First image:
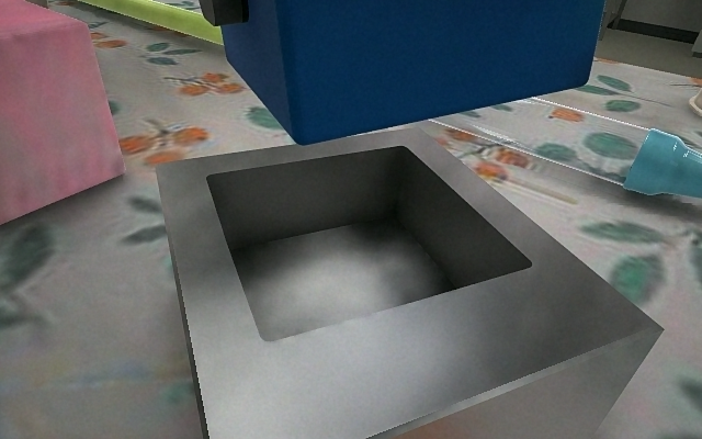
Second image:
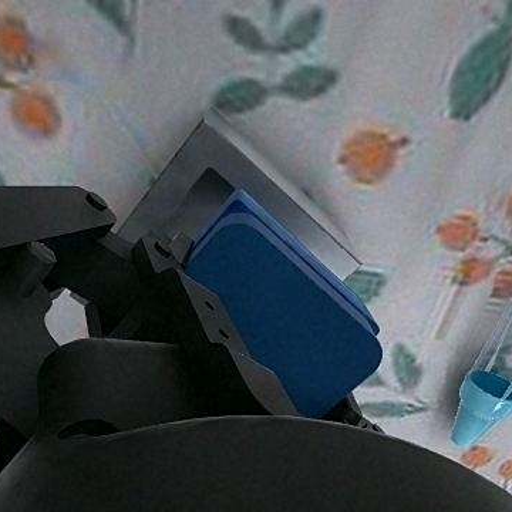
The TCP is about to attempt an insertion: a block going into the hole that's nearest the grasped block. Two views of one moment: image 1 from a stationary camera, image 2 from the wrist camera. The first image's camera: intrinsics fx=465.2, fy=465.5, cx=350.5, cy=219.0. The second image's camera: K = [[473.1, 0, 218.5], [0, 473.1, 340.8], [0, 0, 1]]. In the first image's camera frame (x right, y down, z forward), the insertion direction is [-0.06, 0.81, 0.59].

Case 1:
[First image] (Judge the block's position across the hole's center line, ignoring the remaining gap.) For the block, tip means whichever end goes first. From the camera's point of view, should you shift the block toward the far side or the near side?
The near side
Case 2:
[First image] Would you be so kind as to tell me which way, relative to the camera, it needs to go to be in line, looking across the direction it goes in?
Toward the camera
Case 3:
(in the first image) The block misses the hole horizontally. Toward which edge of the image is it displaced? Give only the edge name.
right
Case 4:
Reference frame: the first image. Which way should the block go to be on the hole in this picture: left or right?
left
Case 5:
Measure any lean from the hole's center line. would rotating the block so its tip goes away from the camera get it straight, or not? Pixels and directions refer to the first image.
yes
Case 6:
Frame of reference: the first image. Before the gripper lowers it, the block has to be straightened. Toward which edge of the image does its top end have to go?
Right
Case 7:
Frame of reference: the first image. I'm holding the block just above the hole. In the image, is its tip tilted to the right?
Yes
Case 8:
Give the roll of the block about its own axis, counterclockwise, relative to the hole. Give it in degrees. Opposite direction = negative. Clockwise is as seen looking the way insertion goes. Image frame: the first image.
0
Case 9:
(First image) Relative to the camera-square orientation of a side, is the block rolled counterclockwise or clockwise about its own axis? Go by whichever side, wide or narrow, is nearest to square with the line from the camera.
Counterclockwise
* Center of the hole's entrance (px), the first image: (353, 216)
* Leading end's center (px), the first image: (384, 74)
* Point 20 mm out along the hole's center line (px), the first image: (358, 147)
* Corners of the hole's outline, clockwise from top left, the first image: (204, 175), (404, 144), (536, 266), (260, 346)
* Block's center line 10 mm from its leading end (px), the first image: (383, 30)
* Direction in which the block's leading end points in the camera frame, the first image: [0.05, 0.83, 0.55]
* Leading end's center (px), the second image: (246, 305)
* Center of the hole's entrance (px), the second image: (219, 271)
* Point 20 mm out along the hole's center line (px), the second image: (216, 290)
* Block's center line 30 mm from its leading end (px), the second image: (245, 336)
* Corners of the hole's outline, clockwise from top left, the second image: (208, 164), (322, 266), (227, 357), (119, 276)
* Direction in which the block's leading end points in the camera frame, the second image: [0.06, -0.41, 0.91]
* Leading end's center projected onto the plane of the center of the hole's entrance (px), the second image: (246, 271)
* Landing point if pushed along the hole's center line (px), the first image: (372, 193)
